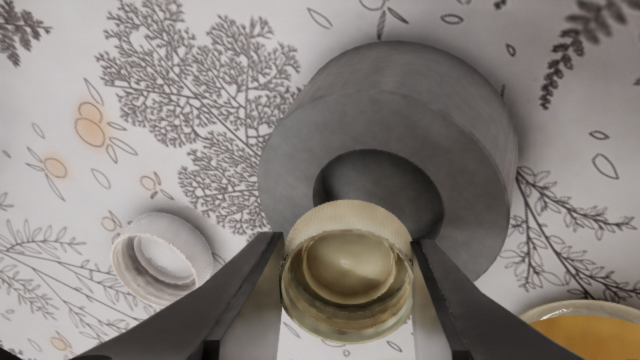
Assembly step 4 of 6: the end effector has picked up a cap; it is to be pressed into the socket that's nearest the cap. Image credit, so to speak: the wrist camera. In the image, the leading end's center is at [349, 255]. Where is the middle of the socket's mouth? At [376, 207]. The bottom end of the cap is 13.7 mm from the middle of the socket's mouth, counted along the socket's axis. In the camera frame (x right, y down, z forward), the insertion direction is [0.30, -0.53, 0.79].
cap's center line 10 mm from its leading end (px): [348, 280]
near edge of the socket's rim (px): [398, 155]
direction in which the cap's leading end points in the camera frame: [0.07, -0.45, 0.89]
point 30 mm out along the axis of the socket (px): [343, 288]
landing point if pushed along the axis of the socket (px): [363, 221]
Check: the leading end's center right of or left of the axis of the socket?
left
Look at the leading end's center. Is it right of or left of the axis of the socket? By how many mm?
left, 1.5 mm
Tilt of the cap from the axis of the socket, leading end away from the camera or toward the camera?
away
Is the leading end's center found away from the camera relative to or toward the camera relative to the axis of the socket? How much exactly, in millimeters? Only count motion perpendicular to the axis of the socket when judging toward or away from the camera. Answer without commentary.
away, 5.6 mm
